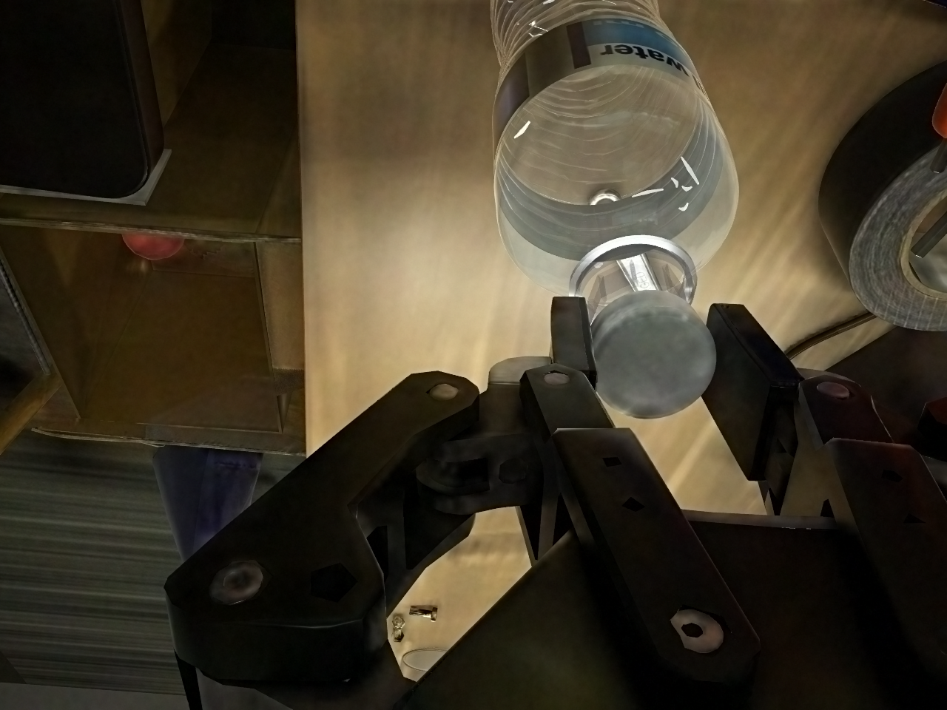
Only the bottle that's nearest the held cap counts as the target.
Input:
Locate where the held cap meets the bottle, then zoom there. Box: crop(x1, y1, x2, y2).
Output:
crop(500, 230, 710, 440)
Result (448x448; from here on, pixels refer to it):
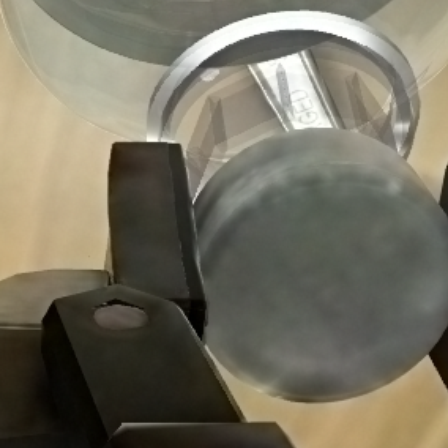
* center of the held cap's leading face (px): [307, 246]
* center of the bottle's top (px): [295, 188]
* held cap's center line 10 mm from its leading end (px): [324, 292]
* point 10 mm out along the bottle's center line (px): [309, 256]
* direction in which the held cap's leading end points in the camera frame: [0.04, -0.46, 0.89]
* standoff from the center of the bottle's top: 6.2 mm
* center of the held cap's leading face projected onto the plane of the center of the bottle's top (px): [299, 204]
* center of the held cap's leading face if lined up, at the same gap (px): [303, 229]
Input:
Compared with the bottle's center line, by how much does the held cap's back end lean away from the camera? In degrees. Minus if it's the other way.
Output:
-19
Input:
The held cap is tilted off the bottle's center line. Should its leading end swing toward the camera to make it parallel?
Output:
yes
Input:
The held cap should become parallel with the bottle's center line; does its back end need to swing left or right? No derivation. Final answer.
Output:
left
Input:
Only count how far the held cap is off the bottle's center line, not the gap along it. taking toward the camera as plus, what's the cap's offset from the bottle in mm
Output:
-2.6 mm
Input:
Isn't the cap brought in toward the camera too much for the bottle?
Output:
No
